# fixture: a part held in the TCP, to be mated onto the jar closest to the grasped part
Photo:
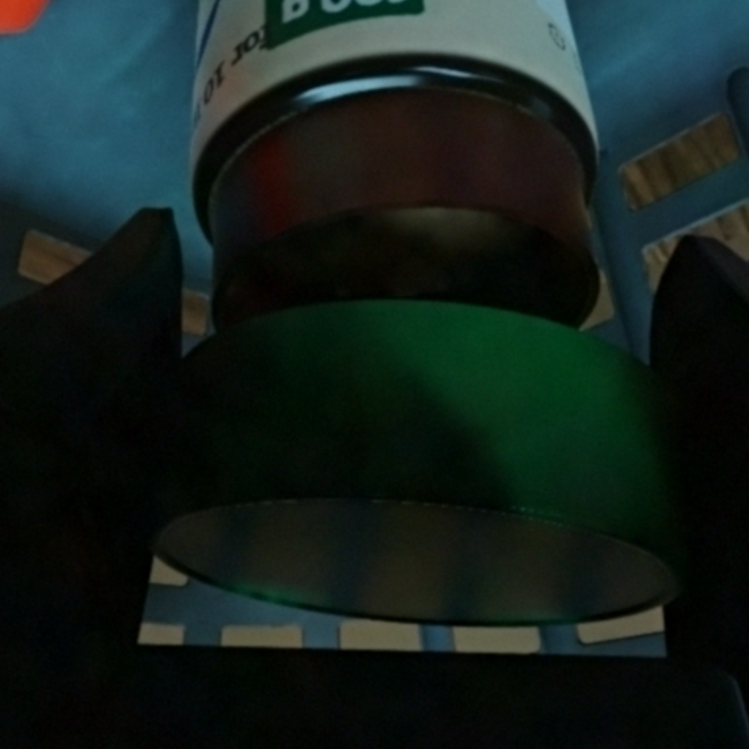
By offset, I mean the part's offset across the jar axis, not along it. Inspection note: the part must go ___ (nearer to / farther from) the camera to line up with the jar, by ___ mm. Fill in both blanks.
Farther from, 8.2 mm
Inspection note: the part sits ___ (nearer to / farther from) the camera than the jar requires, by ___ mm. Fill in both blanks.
Nearer to, 8.2 mm
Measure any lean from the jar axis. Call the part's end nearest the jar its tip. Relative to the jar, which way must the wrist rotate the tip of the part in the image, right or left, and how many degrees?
Left, 8 degrees
